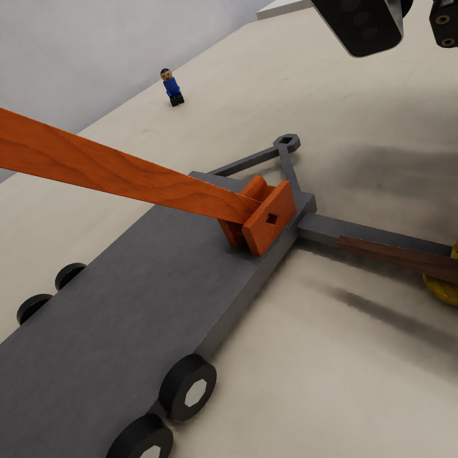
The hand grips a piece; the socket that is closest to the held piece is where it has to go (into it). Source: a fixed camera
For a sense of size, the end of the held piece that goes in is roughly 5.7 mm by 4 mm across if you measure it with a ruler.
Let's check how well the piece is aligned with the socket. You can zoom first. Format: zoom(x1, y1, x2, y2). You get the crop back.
zoom(220, 150, 450, 380)
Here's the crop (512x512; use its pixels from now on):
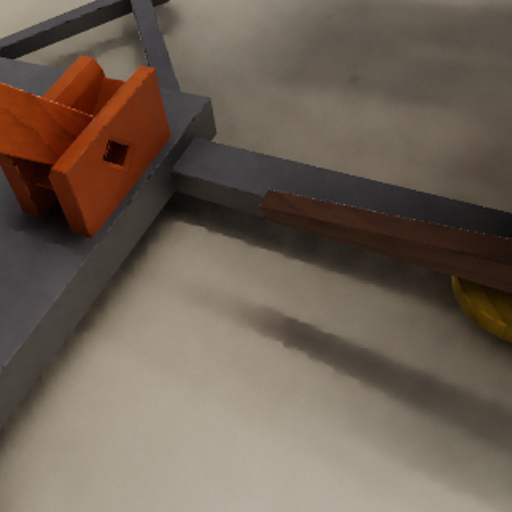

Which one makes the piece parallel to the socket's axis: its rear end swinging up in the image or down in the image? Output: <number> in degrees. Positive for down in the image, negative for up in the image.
+2

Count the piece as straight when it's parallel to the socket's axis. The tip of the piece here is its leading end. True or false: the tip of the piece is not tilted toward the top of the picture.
True

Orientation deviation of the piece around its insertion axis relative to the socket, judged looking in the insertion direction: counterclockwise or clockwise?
clockwise

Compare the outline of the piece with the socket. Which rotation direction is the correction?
Counterclockwise

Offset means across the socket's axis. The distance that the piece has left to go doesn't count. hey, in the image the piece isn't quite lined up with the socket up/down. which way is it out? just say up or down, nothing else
down

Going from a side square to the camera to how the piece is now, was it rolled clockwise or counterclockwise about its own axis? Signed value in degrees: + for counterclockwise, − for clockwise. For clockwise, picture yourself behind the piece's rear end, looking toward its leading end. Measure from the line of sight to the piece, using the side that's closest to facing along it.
-27

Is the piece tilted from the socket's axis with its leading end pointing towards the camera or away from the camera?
away

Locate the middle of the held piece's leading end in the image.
(266, 204)

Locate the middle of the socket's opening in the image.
(117, 153)

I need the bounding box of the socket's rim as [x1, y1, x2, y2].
[103, 138, 131, 167]

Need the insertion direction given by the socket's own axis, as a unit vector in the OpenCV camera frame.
[-0.74, -0.25, 0.62]

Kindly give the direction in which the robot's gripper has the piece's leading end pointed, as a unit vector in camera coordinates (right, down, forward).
[-0.67, -0.20, 0.71]

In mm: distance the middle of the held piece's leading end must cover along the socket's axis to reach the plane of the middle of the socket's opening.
32.0 mm

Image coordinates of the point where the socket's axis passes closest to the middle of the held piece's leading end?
(268, 195)

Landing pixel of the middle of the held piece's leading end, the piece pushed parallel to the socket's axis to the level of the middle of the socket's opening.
(117, 161)
